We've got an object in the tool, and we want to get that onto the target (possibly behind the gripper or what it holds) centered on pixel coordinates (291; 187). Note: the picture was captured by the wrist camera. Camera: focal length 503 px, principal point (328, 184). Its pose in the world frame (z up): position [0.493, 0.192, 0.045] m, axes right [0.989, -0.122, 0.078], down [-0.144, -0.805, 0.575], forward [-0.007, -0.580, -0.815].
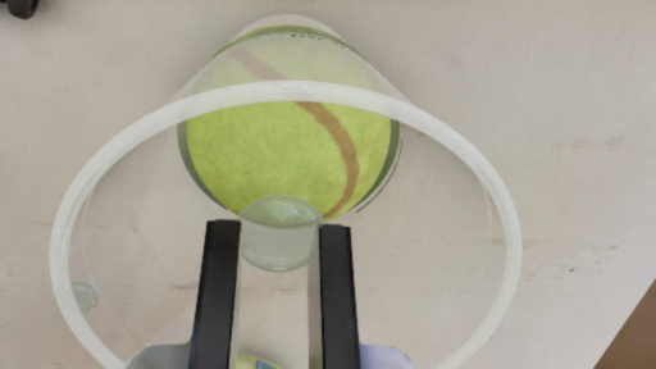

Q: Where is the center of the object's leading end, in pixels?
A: (280, 226)
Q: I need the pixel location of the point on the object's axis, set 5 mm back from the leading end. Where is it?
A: (280, 240)
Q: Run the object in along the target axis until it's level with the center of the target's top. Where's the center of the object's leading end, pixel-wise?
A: (280, 172)
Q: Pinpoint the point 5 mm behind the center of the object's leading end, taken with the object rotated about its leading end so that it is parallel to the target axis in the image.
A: (280, 241)
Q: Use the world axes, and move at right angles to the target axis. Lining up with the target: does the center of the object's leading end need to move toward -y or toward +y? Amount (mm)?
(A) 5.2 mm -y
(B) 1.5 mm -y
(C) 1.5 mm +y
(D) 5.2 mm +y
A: A
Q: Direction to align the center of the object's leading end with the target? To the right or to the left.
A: Right
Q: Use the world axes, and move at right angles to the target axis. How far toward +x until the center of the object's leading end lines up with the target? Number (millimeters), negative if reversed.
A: 2.3
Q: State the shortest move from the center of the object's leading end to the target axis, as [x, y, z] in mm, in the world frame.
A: [2.3, -5.2, 0.0]
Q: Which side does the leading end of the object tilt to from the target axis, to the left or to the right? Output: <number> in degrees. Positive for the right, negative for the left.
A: 0
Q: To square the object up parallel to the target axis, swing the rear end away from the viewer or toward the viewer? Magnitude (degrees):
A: Away, 1°
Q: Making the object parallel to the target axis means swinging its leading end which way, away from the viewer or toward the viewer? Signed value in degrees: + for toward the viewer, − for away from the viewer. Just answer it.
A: 1
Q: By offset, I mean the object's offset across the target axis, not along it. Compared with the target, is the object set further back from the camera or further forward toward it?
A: Further forward
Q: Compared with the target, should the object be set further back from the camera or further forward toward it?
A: Further back
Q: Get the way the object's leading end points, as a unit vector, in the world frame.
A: [0.00, -0.01, -1.00]
